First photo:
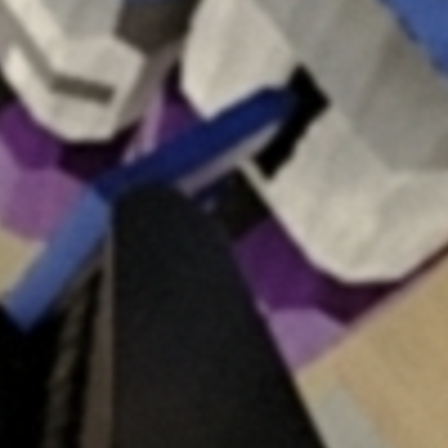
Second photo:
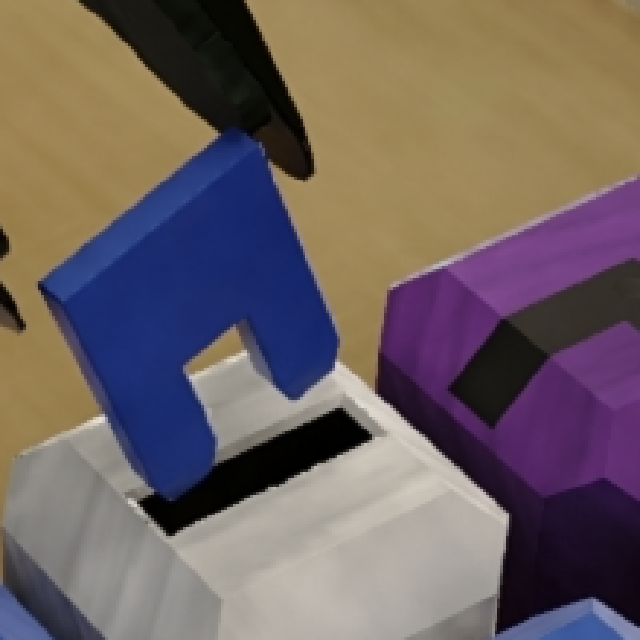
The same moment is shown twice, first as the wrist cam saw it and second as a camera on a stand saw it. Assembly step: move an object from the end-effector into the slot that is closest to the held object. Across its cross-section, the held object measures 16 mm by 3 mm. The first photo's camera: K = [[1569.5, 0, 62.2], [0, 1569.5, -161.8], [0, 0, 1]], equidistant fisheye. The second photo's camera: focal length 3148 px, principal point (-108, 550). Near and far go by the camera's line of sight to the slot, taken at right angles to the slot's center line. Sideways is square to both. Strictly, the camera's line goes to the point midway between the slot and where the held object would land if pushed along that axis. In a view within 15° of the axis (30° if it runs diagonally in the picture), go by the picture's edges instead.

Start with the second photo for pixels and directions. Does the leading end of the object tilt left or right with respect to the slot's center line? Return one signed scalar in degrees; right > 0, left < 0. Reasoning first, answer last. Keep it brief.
Leading end at (249, 432)
20 mm back along its center line: (158, 236)
If it were straight, that would be at (259, 195)
The difference has a component of 98.7 px left
At about 16.36 px/mm, that's 98.7 / 16.36 = 6.0 mm
Its back end leans asin(6.0 / 20) = 17° that way, so its leading end points right
Answer: 17
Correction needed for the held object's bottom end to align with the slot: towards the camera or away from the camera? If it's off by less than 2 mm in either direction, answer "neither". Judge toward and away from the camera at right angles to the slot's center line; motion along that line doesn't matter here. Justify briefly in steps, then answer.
The second photo: leading end at (249, 432), slot at (256, 464)
The first photo: leading end at (250, 144), slot at (279, 128)
Let g be the gap along the axis, d the offset away from the second photo's camera, and s the offset to the right in the second photo
s ≈ -0.5 mm
In the second photo it looks 2.1 mm out along the axis: 0.73 g + 0.69 d = 2.1
In the first photo it looks -0.1 mm across the axis (down is positive): 0.9 d - 0.43 s = -0.1
Solving: g = 3.2 mm, d = -0.4 mm
Answer: neither
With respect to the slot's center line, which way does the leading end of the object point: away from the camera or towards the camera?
Away
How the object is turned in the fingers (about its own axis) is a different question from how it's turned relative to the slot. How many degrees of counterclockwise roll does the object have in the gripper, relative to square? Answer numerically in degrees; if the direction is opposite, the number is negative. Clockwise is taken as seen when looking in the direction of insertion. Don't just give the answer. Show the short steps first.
Across its leading end, its midline runs from (163, 504) to (336, 361)
Square in the fingers, that would run from (161, 503) to (337, 362)
So it's rolled about 1° counterclockwise
Answer: 1
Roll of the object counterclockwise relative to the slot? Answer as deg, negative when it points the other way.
2
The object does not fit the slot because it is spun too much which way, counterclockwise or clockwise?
counterclockwise
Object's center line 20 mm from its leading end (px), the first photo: (77, 249)
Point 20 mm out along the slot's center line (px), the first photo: (73, 253)
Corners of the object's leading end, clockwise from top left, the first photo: (289, 76), (307, 96), (214, 207), (198, 188)
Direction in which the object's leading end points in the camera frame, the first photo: [0.68, -0.23, 0.70]
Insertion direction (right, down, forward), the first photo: [0.81, -0.38, 0.44]
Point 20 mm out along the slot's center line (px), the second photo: (266, 232)
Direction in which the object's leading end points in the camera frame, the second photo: [0.36, 0.58, 0.73]
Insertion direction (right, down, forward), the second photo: [0.05, 0.71, 0.71]
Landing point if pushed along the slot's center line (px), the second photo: (248, 467)
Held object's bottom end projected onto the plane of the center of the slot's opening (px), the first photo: (281, 125)
